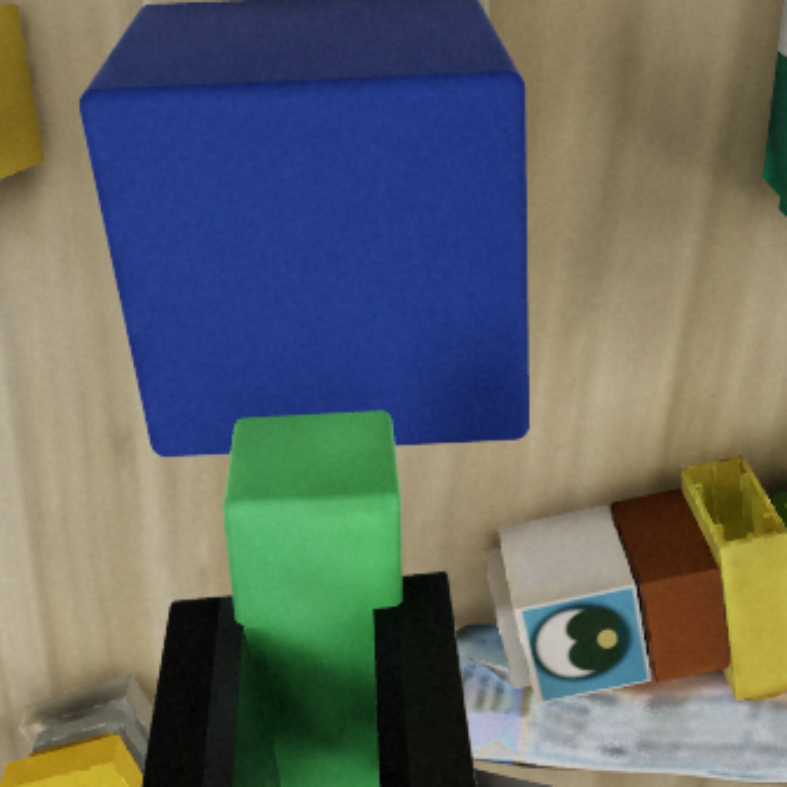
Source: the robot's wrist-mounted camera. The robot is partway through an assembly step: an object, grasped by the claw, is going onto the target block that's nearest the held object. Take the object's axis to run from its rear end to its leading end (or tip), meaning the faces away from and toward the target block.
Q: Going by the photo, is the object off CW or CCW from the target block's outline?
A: It's off 3° CW.
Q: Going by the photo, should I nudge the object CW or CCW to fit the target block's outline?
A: Nudge it 3° CCW.
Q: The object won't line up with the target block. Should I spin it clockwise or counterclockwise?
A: Spin it 3° counterclockwise.
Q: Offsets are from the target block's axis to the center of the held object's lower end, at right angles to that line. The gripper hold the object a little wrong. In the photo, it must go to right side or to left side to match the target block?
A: Right side
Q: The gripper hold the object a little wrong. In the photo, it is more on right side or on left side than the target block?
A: Left side
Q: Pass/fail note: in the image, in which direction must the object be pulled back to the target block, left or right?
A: Right
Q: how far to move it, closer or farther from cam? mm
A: closer, 21.6 mm
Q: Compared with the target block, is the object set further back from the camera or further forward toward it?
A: Further back
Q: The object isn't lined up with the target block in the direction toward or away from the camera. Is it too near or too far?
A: Too far
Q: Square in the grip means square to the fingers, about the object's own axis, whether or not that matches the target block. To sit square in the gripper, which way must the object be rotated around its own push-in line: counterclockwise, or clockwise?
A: It must be rotated counterclockwise, by 5 degrees.
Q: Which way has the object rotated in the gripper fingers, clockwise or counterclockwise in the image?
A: Clockwise
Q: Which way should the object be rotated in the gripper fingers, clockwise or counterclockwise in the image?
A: Counterclockwise
